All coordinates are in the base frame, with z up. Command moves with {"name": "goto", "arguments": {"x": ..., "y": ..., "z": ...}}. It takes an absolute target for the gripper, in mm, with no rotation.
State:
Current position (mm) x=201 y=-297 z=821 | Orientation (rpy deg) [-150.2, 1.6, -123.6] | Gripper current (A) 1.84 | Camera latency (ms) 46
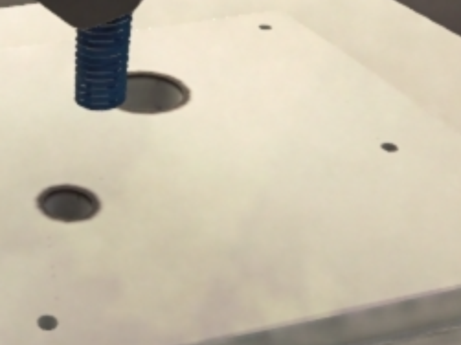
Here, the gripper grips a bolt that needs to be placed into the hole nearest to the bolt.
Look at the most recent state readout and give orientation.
[-150.2, 1.6, -123.6]

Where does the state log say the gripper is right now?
x=201 y=-297 z=821

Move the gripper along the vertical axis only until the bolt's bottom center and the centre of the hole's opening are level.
{"name": "goto", "arguments": {"x": 201, "y": -297, "z": 791}}
